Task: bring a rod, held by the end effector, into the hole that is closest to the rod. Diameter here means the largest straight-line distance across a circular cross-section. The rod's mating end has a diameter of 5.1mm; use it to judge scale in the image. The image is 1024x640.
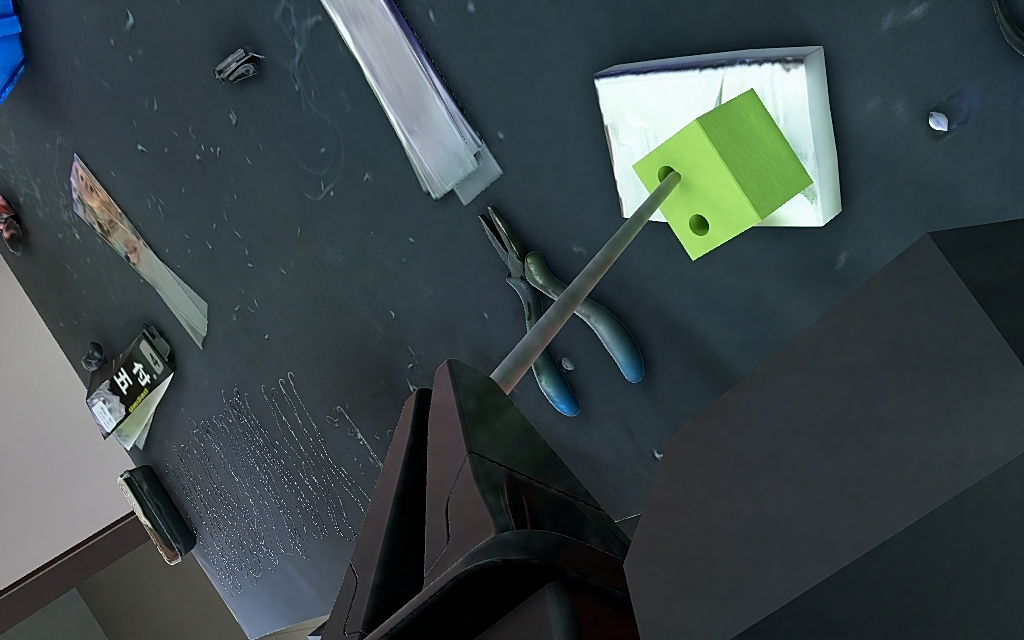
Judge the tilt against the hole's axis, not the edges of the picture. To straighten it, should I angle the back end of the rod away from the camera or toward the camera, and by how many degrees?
Away from the camera, 23.5 degrees

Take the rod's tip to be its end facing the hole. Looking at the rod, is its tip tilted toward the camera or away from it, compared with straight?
away

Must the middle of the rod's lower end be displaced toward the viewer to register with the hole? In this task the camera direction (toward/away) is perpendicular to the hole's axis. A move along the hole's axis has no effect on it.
No

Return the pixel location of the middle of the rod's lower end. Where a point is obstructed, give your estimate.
(674, 177)

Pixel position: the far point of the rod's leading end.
(669, 181)

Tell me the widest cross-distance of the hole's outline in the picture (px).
24

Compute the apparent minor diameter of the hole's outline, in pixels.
19

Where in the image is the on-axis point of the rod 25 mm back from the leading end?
(663, 191)

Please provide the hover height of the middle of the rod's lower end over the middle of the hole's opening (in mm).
3.0

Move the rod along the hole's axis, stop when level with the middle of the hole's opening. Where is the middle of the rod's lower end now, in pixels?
(679, 175)
